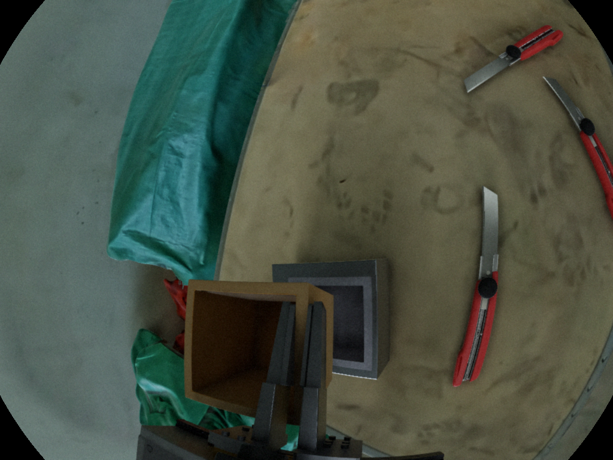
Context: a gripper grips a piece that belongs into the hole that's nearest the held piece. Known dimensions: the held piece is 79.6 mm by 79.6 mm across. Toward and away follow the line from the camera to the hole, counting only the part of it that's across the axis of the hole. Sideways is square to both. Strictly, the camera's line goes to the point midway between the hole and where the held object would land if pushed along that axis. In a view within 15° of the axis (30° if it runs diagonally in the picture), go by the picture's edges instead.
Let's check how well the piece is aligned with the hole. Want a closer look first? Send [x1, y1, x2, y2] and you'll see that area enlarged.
[150, 200, 390, 440]
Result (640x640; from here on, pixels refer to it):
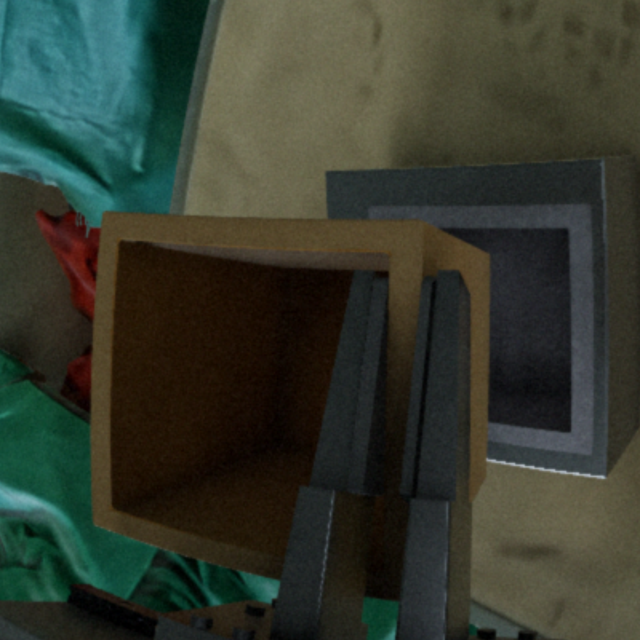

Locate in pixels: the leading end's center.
(375, 363)

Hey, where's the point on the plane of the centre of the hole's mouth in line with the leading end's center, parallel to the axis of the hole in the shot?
(451, 328)

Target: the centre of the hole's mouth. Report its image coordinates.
(474, 327)

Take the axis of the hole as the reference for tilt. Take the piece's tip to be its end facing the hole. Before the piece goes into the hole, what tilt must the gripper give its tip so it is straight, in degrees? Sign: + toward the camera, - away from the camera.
+23°

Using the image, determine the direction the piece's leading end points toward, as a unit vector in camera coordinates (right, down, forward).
[0.24, 0.33, 0.91]

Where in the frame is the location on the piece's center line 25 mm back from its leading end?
(351, 370)

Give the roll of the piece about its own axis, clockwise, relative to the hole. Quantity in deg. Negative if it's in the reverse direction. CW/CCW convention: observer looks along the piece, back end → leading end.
-1

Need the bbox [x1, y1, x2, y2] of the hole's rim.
[385, 226, 571, 433]

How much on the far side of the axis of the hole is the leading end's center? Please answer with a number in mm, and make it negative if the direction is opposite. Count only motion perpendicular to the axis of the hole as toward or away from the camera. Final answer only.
+10.2

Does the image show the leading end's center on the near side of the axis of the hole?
no

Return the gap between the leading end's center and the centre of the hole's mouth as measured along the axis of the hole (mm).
52.6

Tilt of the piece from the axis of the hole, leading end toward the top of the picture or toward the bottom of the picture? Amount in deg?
2 degrees down

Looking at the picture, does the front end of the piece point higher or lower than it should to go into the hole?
lower

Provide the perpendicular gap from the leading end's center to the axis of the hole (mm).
10.9
